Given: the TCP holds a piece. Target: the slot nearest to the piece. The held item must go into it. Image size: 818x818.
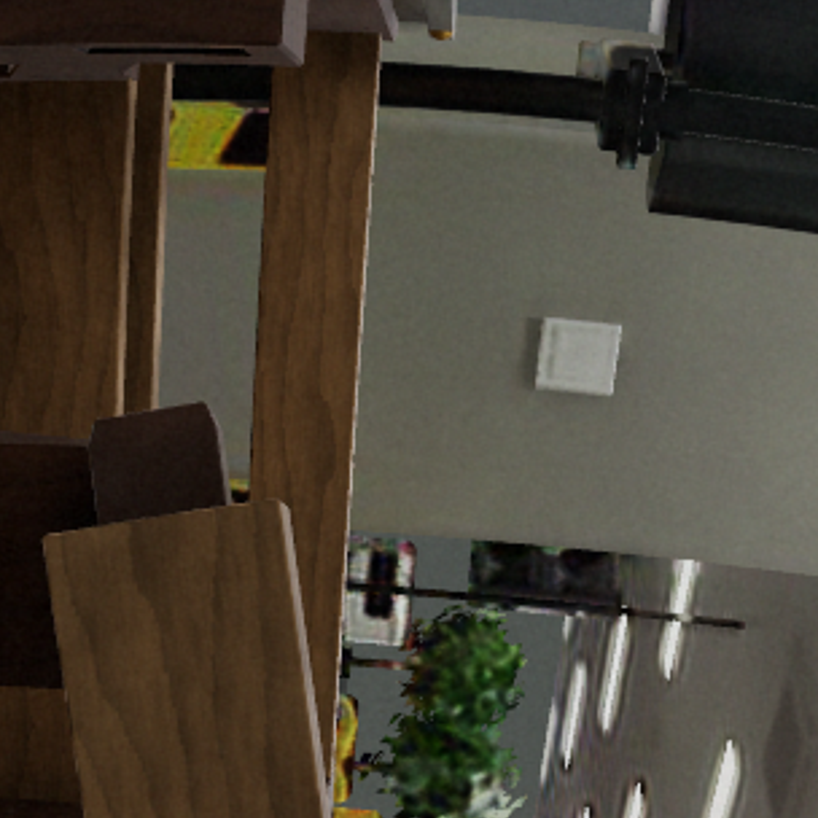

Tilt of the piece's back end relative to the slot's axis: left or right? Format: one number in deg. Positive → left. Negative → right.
-9
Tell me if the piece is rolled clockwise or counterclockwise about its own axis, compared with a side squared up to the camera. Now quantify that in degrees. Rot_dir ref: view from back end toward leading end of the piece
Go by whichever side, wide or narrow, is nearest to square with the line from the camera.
Counterclockwise, 9°
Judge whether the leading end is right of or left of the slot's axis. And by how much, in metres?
Right, 0.0006 m
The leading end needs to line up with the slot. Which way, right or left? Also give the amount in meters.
Left, 0.0006 m
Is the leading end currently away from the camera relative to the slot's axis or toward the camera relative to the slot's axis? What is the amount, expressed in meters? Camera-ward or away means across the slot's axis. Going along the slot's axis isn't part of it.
Unclear from this view: probably between 0.0070 m toward and 0.0050 m away. A closer look or another angle would help.
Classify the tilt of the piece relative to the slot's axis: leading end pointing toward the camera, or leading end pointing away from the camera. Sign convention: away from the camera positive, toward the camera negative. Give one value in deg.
15
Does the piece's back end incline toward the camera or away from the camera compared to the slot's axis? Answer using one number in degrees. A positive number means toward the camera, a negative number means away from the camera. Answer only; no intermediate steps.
15
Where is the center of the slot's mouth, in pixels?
x=162, y=51
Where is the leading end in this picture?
x=152, y=411
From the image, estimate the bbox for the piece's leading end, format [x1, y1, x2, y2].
[87, 399, 215, 424]
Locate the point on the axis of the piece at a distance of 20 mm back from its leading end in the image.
x=181, y=621
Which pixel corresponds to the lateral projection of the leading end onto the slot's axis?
x=145, y=405
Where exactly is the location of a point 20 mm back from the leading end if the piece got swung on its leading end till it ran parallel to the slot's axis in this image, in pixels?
x=146, y=616
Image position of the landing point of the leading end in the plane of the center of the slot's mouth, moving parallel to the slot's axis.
x=168, y=46
